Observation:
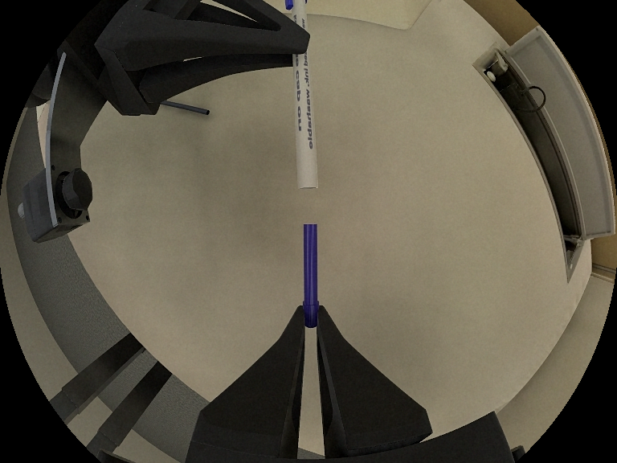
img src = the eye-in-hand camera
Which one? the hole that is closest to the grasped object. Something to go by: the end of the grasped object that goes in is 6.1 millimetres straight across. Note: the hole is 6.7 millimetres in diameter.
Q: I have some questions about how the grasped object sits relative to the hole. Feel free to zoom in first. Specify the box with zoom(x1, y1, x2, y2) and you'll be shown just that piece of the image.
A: zoom(240, 180, 370, 310)
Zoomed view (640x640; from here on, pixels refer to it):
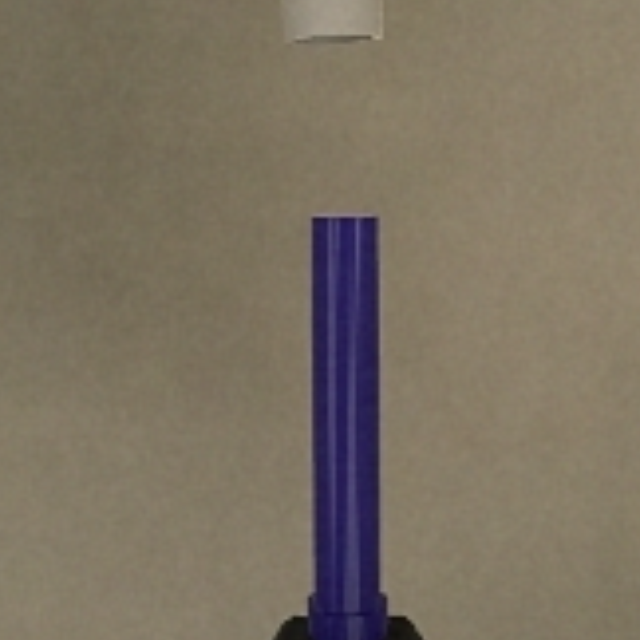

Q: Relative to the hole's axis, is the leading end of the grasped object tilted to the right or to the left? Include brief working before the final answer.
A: Leading end at (344,215)
30 mm back along its center line: (347,537)
If it were straight, that would be at (359,534)
The difference has a component of 12.4 px to the left
At about 10.67 px/mm, that's 12.4 / 10.67 = 1.2 mm
Its back end leans asin(1.2 / 30) = 2° that way, so its leading end points to the right
So: Right

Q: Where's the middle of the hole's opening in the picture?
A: (333,39)

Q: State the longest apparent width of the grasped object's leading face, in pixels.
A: 67 px

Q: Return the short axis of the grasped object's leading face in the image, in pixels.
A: 4 px

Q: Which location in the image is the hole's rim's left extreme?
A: (291,41)

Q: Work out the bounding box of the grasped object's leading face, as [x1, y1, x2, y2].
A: [310, 214, 378, 217]

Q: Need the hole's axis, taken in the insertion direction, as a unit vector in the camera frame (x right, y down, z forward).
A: [-0.05, -0.99, -0.11]

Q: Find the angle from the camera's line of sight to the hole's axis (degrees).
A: 85°

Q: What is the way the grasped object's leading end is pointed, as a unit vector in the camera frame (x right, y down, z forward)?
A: [-0.01, -1.00, -0.09]

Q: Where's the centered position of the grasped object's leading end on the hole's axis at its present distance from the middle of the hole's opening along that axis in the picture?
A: (342,221)

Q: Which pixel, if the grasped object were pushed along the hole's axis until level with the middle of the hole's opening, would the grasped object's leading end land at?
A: (336,45)
